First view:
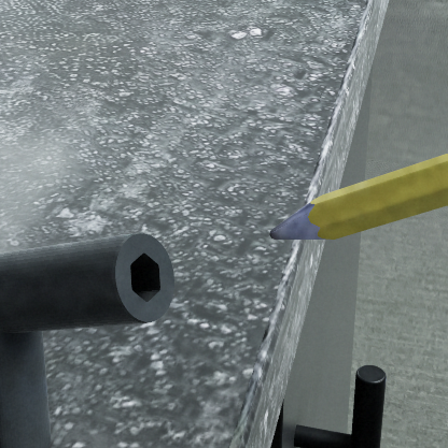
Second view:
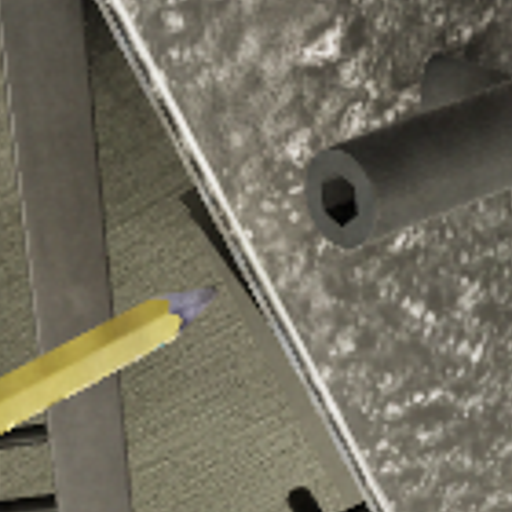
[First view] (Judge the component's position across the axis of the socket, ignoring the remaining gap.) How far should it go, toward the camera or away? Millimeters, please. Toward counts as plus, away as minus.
+4 mm
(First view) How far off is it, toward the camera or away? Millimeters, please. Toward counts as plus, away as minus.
-4 mm
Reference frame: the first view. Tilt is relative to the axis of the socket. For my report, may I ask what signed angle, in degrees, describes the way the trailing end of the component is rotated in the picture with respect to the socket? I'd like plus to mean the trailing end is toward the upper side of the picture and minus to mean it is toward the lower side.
+8°
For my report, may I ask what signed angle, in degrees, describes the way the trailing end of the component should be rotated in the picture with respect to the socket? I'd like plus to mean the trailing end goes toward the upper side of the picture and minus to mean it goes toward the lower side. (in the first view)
-8°
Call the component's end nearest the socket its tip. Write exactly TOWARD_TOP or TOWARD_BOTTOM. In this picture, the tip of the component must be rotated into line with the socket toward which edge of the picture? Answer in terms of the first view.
TOWARD_TOP
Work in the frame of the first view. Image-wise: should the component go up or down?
Down
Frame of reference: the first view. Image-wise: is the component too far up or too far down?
Too far up
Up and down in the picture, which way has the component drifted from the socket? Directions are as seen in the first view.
Up
